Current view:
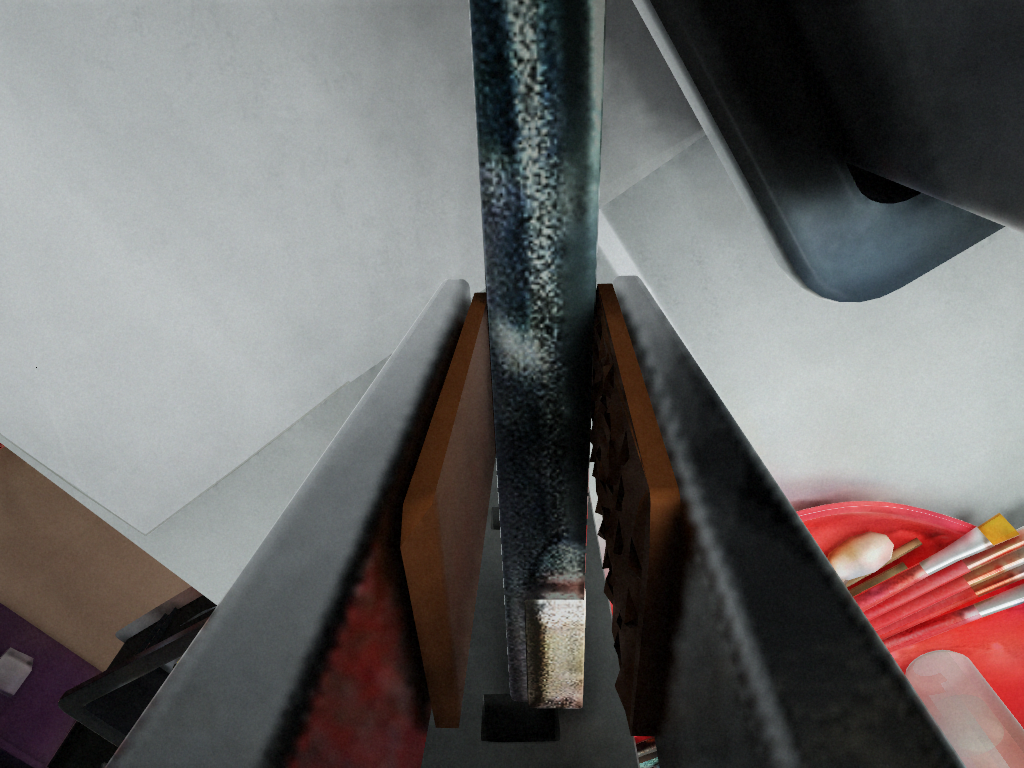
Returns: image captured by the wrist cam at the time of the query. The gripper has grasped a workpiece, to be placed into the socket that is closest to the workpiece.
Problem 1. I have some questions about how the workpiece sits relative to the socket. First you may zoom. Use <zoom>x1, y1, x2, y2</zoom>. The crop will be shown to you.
<zoom>370, 448, 690, 768</zoom>
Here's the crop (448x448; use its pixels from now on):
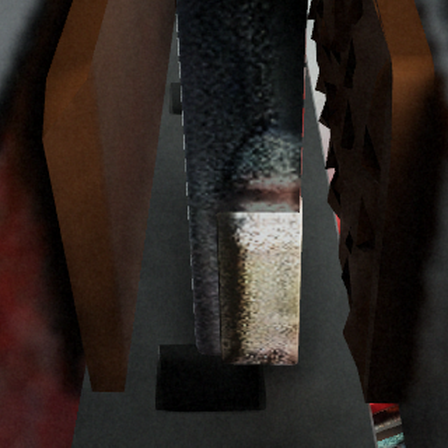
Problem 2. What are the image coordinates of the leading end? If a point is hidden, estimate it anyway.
(248, 339)
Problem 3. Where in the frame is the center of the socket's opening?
(210, 376)
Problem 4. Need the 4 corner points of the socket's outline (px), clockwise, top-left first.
(158, 344), (262, 342), (267, 410), (154, 412)
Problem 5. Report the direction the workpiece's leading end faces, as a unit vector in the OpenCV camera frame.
[0.03, 0.89, 0.46]
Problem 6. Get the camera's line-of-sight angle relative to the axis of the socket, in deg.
33 degrees
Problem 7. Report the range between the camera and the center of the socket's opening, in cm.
12.8 cm
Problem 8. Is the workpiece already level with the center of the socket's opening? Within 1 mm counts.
Yes
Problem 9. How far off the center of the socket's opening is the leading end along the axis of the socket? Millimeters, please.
0.6 mm
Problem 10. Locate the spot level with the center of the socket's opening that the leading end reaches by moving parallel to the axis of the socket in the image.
(248, 342)
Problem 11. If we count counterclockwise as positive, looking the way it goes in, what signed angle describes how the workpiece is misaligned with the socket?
-2°
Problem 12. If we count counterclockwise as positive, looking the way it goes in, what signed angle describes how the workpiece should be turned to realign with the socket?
2°
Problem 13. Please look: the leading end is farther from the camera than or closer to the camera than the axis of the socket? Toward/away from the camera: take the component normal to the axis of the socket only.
Farther
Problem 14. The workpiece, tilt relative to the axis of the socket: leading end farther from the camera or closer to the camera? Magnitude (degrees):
0 degrees
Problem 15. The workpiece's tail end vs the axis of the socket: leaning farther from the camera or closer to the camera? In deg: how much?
0 degrees
